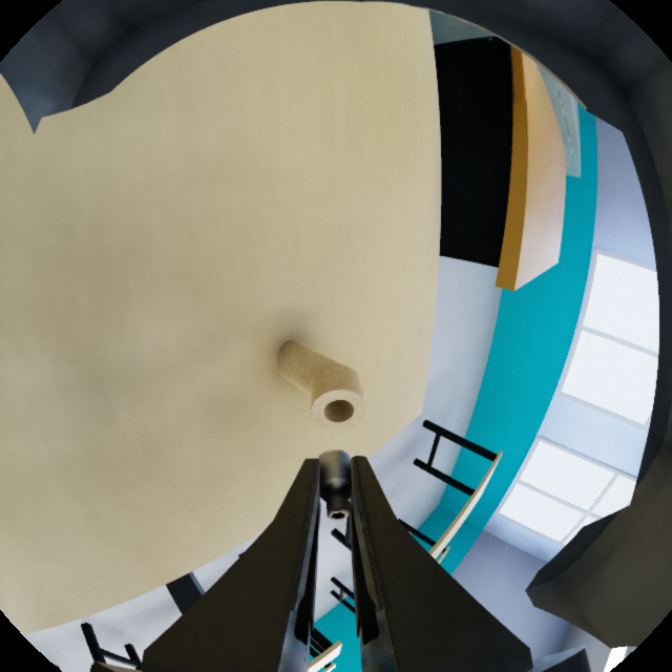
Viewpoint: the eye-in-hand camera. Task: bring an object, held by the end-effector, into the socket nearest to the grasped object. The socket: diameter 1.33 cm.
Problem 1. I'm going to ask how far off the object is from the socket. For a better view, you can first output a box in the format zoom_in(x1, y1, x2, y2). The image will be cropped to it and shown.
zoom_in(240, 350, 440, 550)
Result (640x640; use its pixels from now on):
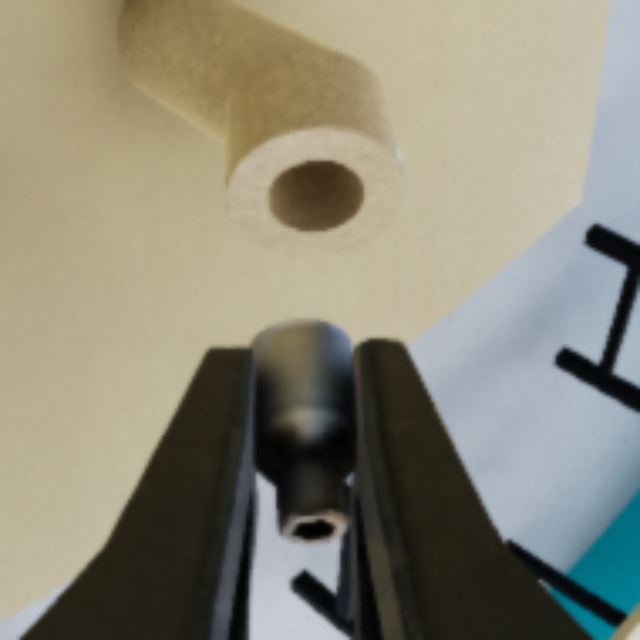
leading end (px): (299, 348)
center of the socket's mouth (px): (316, 197)
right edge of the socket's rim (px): (366, 192)
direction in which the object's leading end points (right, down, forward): [-0.07, -0.47, 0.88]
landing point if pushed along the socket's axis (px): (286, 189)
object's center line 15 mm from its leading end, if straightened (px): (308, 460)
